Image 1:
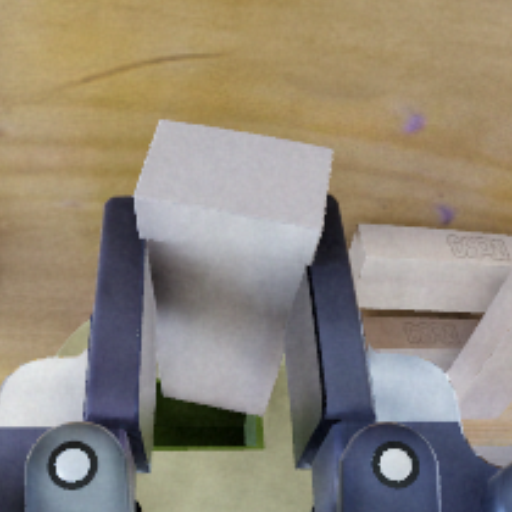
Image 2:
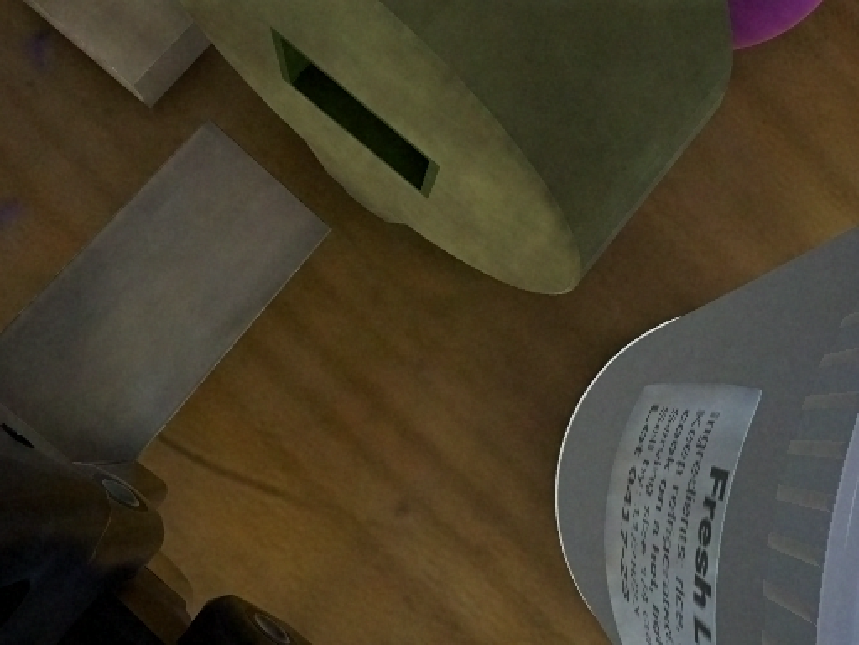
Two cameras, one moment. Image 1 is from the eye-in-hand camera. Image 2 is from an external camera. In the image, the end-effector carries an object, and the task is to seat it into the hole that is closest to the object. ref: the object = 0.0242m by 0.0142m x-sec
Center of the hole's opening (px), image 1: (199, 413)
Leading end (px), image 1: (219, 378)
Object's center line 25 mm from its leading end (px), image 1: (223, 334)
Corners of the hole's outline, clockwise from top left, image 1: (144, 382), (252, 382), (257, 445), (143, 446)
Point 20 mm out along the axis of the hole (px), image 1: (202, 372)
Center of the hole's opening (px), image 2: (355, 119)
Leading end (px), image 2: (263, 184)
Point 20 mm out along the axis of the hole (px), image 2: (274, 213)
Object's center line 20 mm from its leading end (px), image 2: (177, 279)
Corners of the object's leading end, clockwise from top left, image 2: (208, 116), (333, 228), (310, 243), (197, 143)
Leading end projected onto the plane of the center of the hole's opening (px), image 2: (335, 102)
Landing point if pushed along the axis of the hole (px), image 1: (215, 414)
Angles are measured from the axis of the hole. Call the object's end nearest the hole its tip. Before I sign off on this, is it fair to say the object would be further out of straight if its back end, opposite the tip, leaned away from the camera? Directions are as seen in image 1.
No
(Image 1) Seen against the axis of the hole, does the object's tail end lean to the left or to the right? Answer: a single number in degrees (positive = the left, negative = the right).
+0.6
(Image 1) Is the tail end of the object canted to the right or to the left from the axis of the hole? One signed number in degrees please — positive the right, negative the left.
-0.6
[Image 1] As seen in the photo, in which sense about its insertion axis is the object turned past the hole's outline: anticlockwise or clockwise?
clockwise
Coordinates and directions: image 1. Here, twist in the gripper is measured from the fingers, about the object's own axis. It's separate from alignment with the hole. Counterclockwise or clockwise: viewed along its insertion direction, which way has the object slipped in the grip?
It has slipped clockwise in the grip.
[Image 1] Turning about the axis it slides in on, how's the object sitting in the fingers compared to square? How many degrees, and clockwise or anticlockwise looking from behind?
12.8 degrees clockwise
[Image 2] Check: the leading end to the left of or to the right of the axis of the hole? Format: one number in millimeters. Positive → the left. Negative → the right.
+4.1
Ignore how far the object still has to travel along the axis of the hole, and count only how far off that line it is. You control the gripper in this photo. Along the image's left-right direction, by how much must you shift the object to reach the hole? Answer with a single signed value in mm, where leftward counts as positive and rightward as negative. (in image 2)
-4.1 mm
